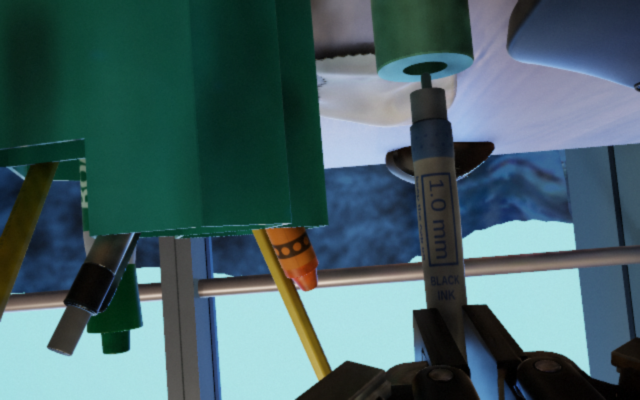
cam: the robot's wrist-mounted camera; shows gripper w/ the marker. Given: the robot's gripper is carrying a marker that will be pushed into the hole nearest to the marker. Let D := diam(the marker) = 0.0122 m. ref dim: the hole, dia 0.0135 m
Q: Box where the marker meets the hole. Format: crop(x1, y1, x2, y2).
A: crop(360, 0, 560, 200)
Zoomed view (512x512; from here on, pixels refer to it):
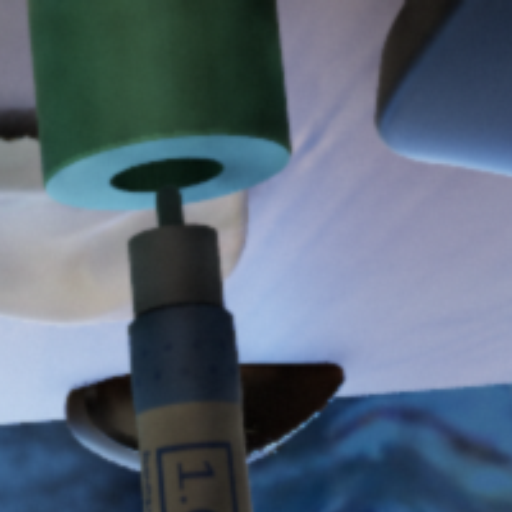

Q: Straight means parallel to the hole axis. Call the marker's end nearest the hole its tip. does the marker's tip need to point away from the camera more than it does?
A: no

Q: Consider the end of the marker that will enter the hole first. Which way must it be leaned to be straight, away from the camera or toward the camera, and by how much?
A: Toward the camera, 4°

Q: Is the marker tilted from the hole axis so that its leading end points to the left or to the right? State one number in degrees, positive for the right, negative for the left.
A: 0

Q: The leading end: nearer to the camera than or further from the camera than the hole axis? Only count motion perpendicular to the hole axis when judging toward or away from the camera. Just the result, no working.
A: Nearer
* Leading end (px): [167, 185]
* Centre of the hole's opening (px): [166, 175]
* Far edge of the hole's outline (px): [167, 190]
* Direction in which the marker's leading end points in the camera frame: [-0.06, -0.99, 0.14]
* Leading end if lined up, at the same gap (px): [167, 192]
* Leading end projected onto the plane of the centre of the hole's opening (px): [165, 168]
